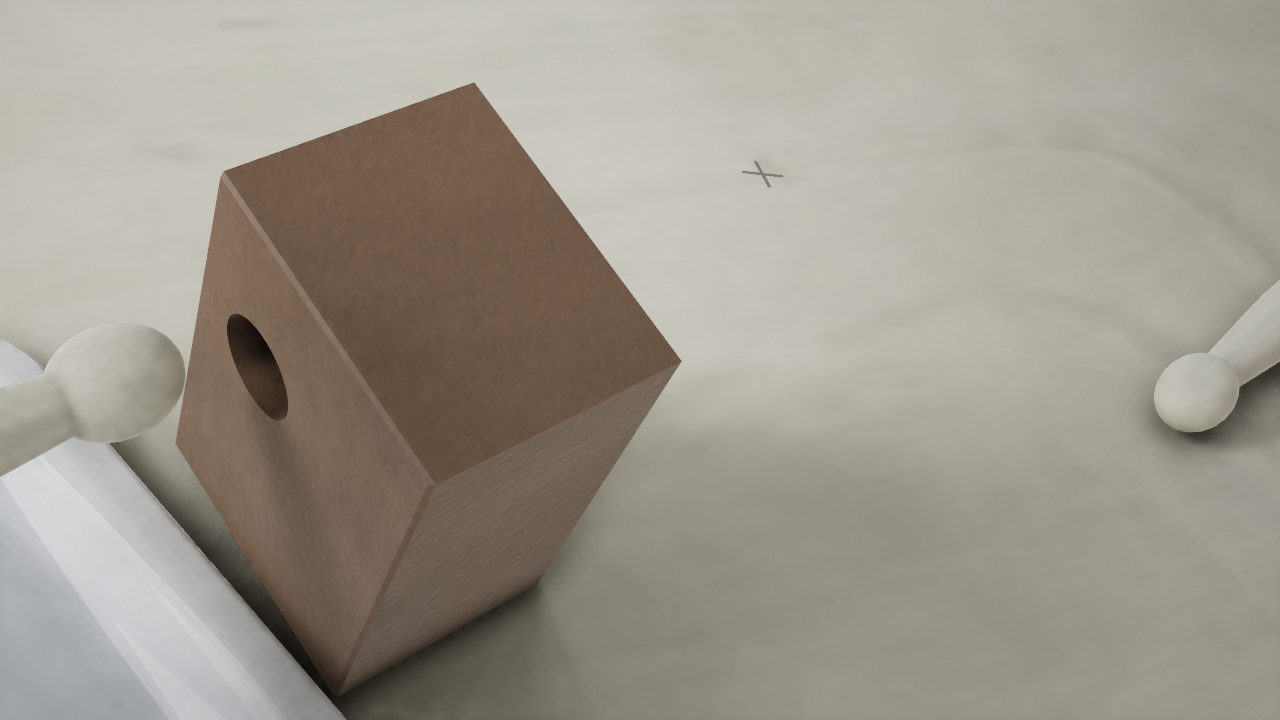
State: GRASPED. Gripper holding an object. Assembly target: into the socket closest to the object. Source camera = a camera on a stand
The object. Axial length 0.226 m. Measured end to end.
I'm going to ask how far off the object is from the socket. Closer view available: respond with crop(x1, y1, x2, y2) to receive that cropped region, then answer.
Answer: crop(0, 50, 430, 480)
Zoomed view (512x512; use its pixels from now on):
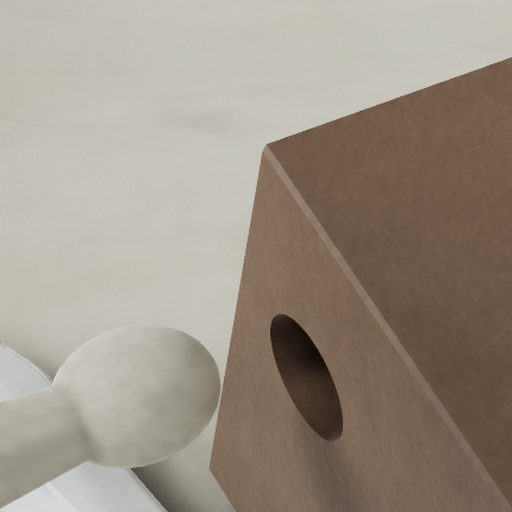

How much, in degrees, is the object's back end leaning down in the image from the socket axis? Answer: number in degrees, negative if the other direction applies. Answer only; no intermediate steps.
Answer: 0

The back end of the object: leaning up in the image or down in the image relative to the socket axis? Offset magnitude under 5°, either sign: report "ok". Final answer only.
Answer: ok

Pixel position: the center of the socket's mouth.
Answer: [306, 378]

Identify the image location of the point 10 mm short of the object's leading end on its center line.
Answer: [130, 398]

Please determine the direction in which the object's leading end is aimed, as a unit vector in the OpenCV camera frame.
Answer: [0.76, -0.38, 0.53]

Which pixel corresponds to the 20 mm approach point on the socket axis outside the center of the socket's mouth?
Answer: [143, 448]

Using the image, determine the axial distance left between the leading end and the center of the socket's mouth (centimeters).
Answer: 0.90

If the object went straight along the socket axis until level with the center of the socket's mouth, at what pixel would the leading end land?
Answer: [285, 333]

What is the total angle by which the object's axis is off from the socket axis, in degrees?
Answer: 1
